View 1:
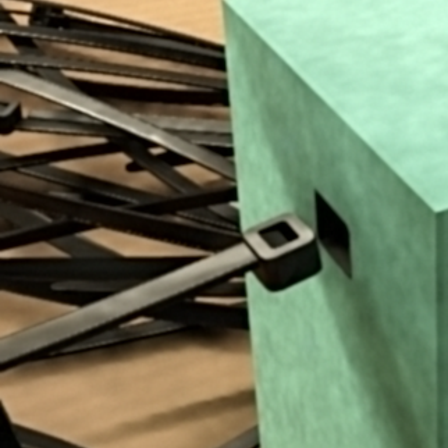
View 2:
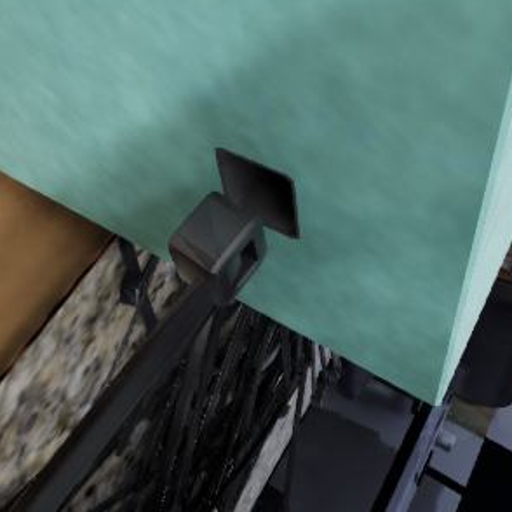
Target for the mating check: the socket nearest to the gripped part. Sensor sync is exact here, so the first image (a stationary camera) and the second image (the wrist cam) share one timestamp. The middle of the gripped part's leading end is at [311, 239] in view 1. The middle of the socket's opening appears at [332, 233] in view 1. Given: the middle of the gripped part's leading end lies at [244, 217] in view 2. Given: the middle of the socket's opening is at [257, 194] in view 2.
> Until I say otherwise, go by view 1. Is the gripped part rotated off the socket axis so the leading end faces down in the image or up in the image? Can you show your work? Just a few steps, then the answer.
Leading end at [311, 239]
30 mm back along its center line: [37, 343]
If it were straight, that would be at [31, 323]
The difference has a component of 20.8 px down in the image
At about 9.64 px/mm, that's 20.8 / 9.64 = 2.2 mm
Its rear end leans asin(2.2 / 30) = 4° that way, so its leading end points up in the image
=> Up
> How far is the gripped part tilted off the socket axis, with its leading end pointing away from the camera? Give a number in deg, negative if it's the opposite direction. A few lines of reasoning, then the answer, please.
Leading end at [311, 239]
30 mm back along its center line: [37, 343]
If it were straight, that would be at [31, 323]
The difference has a component of 0.8 px farther from the camera
At about 1.2 px/mm, that's 0.8 / 1.2 = 0.7 mm
Its rear end leans asin(0.7 / 30) = 1° that way, so its leading end points closer to the camera
=> -1
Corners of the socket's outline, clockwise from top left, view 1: [315, 189], [348, 227], [350, 278], [318, 239]
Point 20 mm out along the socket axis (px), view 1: [158, 286]
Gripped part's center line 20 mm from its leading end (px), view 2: [96, 411]
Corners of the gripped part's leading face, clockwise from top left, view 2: [215, 181], [265, 209], [272, 252], [226, 225]
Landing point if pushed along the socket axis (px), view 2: [259, 195]
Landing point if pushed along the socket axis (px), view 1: [332, 232]
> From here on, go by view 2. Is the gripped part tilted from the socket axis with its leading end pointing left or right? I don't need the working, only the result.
Right
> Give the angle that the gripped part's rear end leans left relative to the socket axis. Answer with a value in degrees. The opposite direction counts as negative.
3
